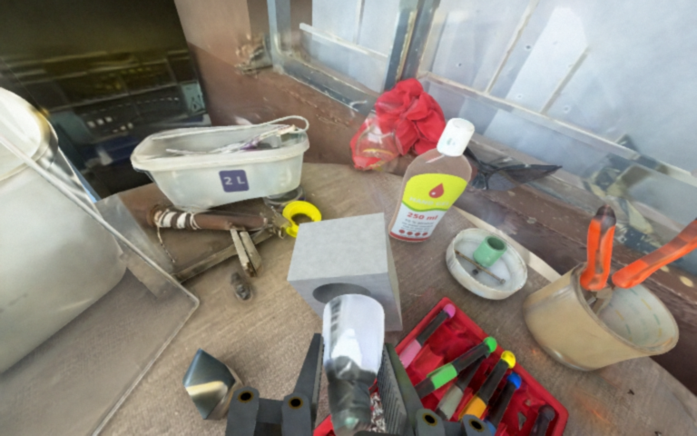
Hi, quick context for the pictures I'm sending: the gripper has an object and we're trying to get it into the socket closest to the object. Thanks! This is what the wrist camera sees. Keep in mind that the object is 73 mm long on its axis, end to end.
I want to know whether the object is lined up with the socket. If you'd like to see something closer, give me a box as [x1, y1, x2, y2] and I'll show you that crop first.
[240, 206, 470, 436]
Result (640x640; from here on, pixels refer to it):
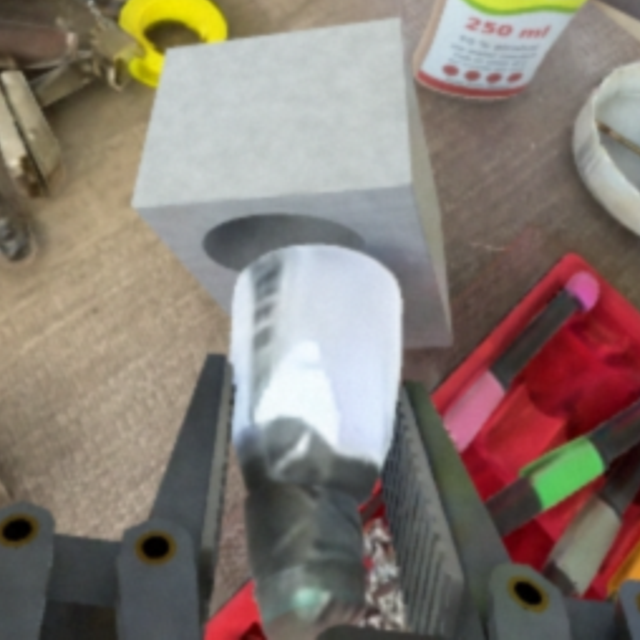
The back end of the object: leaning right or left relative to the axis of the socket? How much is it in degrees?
0 deg
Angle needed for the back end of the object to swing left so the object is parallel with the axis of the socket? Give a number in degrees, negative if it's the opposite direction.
0
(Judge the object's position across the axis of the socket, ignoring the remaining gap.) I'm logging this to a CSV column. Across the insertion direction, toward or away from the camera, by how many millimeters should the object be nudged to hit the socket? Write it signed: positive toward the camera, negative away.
2.5
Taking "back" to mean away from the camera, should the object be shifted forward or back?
forward
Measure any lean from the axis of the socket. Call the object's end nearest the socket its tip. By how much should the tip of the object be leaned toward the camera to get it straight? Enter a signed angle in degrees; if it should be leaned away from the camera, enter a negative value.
8°
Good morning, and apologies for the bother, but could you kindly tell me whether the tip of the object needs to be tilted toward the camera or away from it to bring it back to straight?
Toward
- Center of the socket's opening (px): [284, 249]
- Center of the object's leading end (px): [317, 282]
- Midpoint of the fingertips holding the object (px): [308, 419]
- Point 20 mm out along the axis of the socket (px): [279, 325]
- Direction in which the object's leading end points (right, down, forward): [0.05, -0.64, 0.76]
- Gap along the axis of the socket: 7.7 mm
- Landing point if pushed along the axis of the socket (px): [318, 254]
